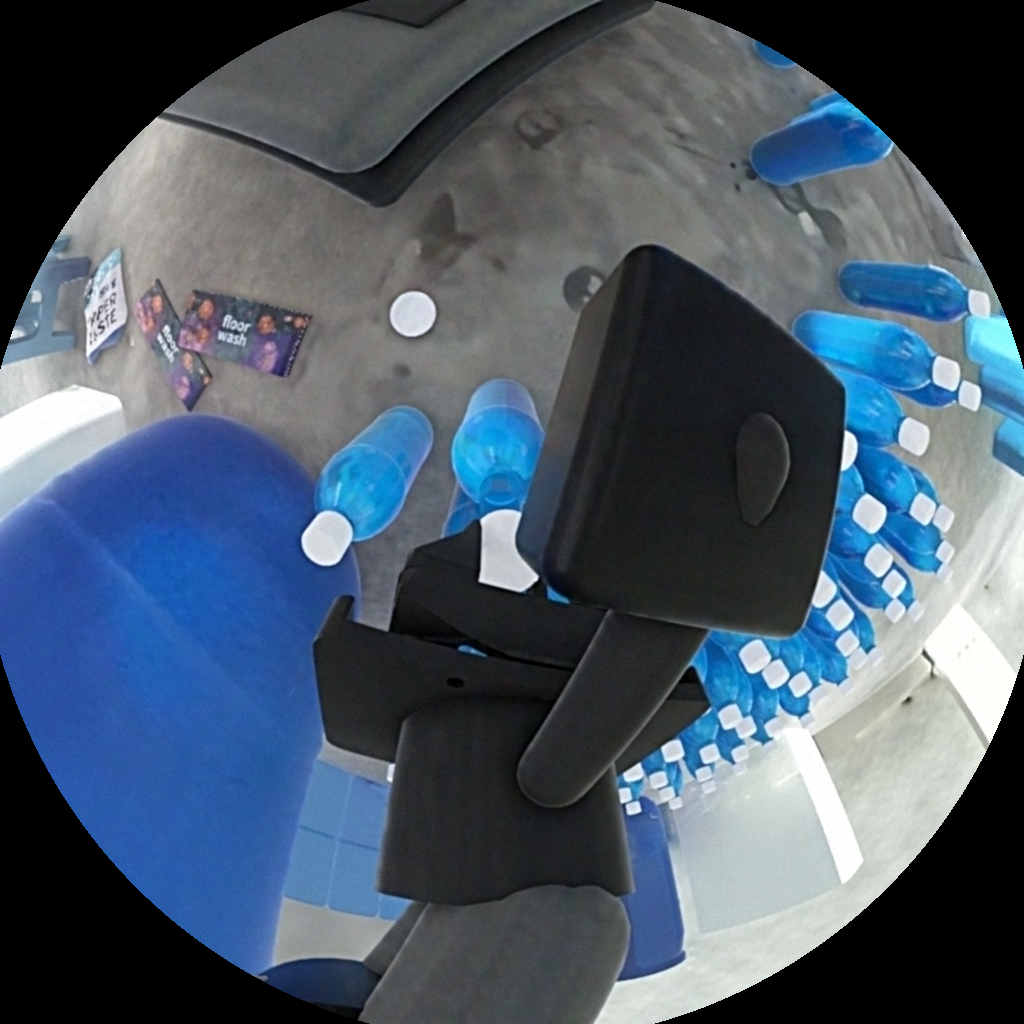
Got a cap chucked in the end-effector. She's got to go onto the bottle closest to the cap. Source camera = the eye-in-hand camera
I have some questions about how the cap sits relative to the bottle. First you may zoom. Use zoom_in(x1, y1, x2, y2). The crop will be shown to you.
zoom_in(420, 430, 580, 590)
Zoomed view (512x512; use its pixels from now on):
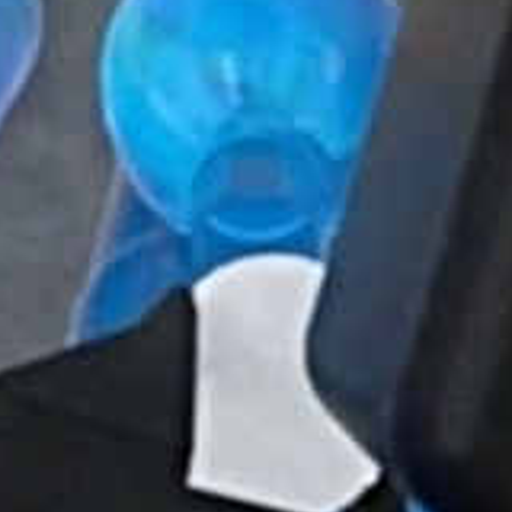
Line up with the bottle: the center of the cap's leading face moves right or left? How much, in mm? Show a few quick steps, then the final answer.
Leading end at (276, 345), bottle at (256, 248)
Gap along the axis ≈ 40.6 mm
Pushed straight on, it lands at (273, 219)
Its miss has a component of 17.7 px right
Scale that way ≈ 5.56 px/mm
Offset = 17.7 / 5.56 = 3.2 mm
=> left, 3.2 mm
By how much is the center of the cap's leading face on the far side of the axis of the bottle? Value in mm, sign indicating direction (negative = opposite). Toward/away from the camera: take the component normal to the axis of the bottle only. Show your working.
Leading end at (276, 345), bottle at (256, 248)
Gap along the axis ≈ 40.6 mm
Pushed straight on, it lands at (273, 219)
Its miss has a component of 28.4 px towards the camera
Scale that way ≈ 4.91 px/mm
Offset = 28.4 / 4.91 = 5.8 mm
=> -5.8
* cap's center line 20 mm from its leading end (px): (274, 428)
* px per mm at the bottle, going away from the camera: 4.8
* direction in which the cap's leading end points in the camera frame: [-0.01, -0.50, 0.87]
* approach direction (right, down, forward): [-0.02, -0.49, 0.87]
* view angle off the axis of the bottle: 29°
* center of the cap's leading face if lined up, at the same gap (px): (254, 377)
